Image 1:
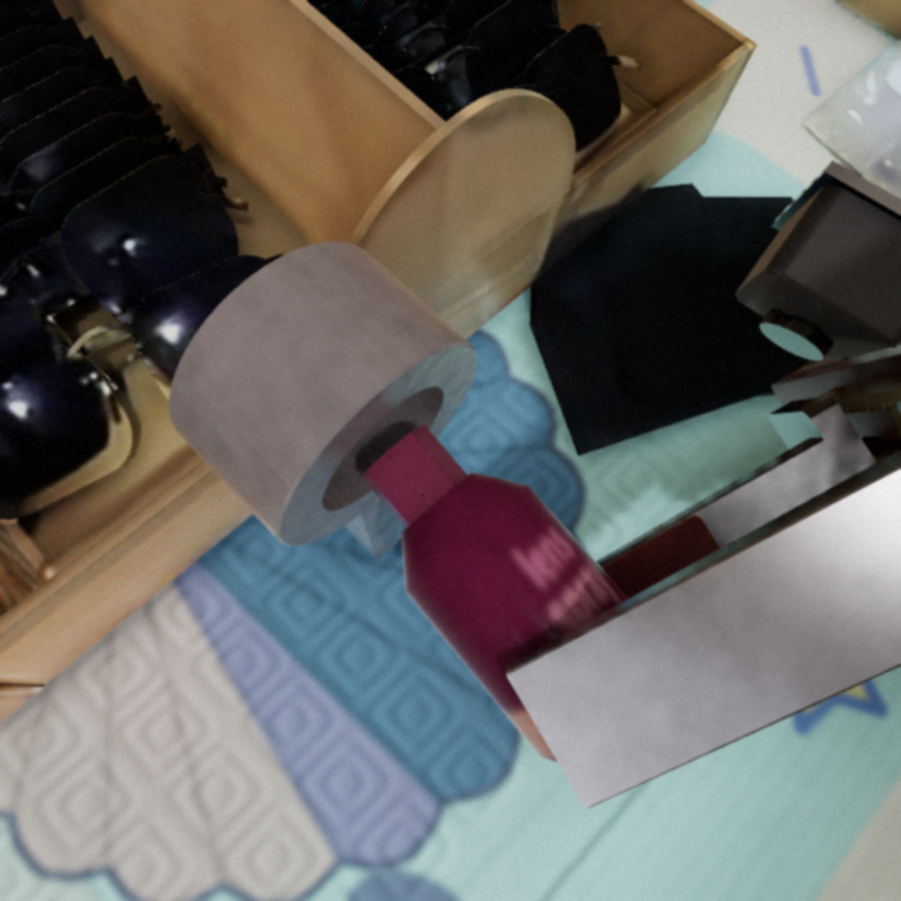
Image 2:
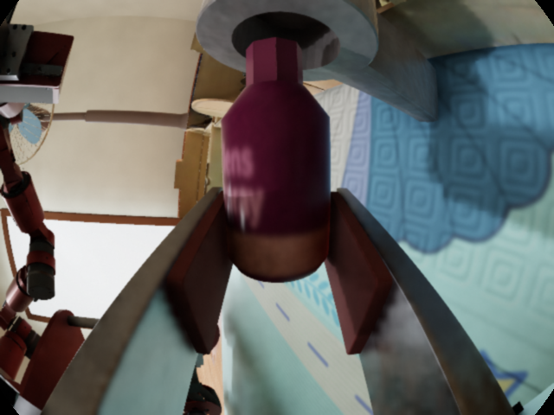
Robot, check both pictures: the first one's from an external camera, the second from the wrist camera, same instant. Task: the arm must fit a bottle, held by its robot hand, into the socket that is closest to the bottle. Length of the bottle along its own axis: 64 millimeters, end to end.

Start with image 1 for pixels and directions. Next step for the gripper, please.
Tilt the bottle's rear end 5 deg up in the image and 9 deg closer to the camera, pivoting on its leading end. Shift the bottle 3.4 mm farther from the camera. Then push it straight in.
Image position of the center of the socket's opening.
[385, 450]
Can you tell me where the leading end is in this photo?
[393, 451]
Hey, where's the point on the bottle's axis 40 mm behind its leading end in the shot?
[528, 610]
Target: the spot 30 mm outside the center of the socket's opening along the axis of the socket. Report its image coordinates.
[493, 555]
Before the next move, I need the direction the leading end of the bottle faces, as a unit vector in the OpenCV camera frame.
[-0.65, -0.76, 0.07]
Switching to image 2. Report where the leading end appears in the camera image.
[274, 49]
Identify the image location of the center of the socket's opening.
[285, 46]
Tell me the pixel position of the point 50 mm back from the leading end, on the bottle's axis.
[278, 217]
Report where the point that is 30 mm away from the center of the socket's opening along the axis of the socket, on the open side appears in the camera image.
[274, 140]
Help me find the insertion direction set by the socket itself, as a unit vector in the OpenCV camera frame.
[0.11, -0.99, -0.13]
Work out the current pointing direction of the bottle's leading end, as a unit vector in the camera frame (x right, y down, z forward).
[-0.02, -0.97, -0.25]
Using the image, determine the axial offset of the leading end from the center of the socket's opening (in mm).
2.4 mm
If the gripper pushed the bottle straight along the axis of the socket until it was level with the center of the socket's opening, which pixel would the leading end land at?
[274, 42]
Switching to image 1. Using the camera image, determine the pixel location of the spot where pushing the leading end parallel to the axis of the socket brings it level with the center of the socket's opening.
[385, 443]
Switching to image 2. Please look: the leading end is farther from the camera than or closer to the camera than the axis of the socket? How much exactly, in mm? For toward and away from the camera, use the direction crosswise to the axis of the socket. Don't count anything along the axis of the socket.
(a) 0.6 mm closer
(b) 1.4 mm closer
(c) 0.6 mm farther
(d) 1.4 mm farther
b
